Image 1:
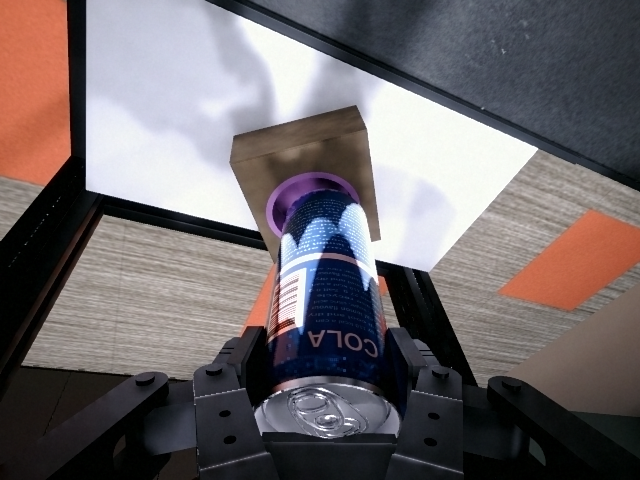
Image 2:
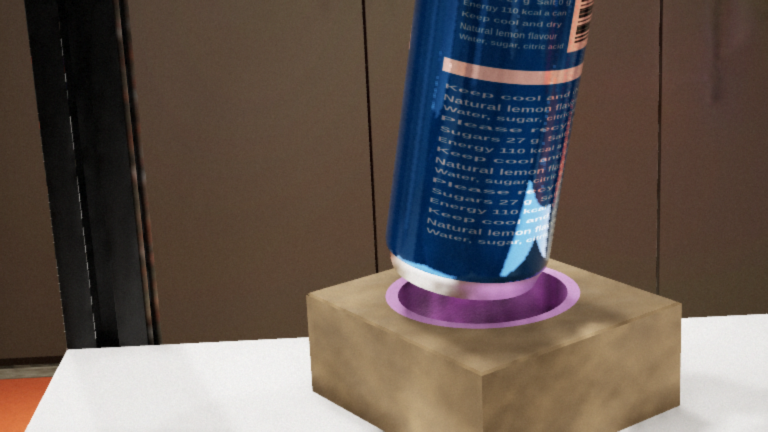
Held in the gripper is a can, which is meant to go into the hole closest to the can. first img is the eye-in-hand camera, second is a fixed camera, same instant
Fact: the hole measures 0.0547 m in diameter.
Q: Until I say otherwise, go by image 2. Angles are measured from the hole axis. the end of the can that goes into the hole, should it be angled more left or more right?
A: right

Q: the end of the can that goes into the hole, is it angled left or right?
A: left

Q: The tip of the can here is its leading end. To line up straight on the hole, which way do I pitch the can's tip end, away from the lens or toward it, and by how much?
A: Toward the lens, 4.0°

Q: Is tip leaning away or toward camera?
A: away

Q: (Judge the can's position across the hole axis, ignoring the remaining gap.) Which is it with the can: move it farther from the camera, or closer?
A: Move it farther from the camera, 3.5 mm.

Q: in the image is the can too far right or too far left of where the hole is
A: too far left

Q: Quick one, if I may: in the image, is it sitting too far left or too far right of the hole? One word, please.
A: left
